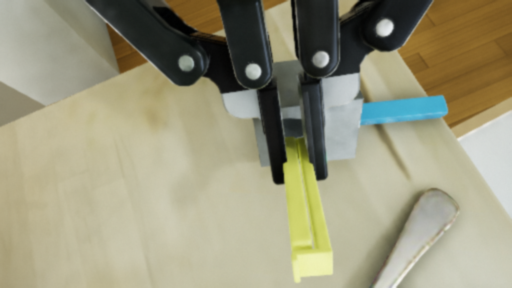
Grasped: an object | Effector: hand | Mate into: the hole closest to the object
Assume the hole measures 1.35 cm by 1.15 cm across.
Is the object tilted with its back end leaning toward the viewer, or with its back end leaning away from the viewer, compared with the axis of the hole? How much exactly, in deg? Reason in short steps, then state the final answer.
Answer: If it were straight, the object would be seen about 45° from end-on
It's seen about 36° from end-on
Its back end leans 45 - 36 = 9° toward the viewer, so its leading end points away from the viewer
=> Toward, 9°

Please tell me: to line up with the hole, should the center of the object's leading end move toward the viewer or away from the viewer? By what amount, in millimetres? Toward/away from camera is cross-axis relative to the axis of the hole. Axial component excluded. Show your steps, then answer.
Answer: Leading end at [294, 146], hole at [291, 128]
Gap along the axis ≈ 18.9 mm
Pushed straight in, it lands at [290, 117]
Its miss has a component of 11.4 px toward the viewer
Scale that way ≈ 1.63 px/mm
Offset = 11.4 / 1.63 = 7.0 mm
=> Away, 7.0 mm

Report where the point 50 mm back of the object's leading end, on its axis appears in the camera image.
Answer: [310, 251]

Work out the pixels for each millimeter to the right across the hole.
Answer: 2.1

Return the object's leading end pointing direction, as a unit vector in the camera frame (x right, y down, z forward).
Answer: [0.01, -0.58, 0.81]
